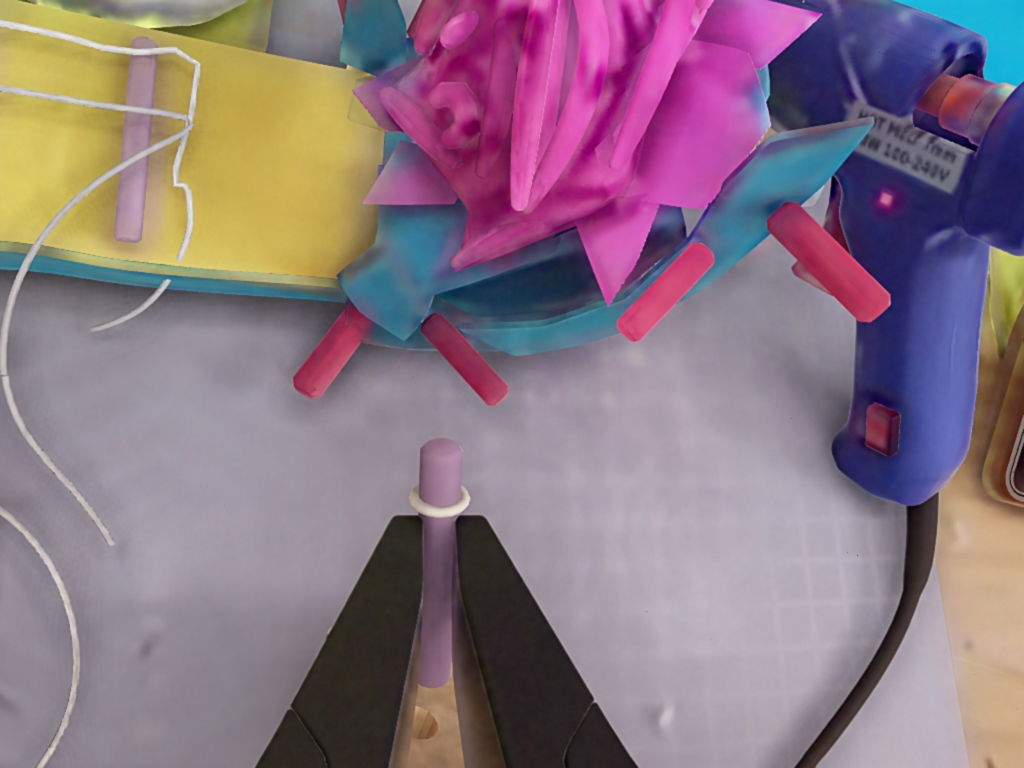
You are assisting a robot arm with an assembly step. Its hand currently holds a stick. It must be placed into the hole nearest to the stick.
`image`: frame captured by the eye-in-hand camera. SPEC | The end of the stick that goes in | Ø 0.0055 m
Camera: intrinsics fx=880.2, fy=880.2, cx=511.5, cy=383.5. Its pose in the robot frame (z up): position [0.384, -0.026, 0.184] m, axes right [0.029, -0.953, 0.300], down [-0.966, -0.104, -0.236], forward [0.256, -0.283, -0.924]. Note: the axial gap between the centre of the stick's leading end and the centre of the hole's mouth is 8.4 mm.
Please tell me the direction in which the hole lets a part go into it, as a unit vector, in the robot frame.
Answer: [-0.81, 0.15, -0.57]
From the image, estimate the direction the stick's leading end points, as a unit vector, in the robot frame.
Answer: [-0.75, -0.15, -0.64]
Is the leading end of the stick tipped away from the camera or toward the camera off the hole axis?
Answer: away
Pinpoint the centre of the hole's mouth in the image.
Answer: (415, 721)
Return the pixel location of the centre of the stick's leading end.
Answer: (432, 678)
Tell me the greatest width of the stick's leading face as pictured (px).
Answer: 38 px
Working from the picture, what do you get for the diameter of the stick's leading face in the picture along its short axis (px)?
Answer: 28 px
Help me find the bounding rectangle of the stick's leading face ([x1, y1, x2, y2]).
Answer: [413, 664, 450, 692]
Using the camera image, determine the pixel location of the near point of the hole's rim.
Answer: (409, 736)
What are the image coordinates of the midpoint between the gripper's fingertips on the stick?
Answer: (431, 540)
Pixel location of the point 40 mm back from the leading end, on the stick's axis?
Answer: (441, 445)
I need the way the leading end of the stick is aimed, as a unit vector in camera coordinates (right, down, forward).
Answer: [-0.07, 0.89, 0.44]
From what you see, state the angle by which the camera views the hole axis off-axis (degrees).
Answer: 52°
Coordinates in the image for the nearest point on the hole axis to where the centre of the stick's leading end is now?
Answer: (432, 677)
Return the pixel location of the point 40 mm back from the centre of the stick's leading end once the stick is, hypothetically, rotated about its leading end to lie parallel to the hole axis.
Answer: (525, 441)
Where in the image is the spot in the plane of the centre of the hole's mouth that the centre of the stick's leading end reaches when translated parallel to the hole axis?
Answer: (414, 722)
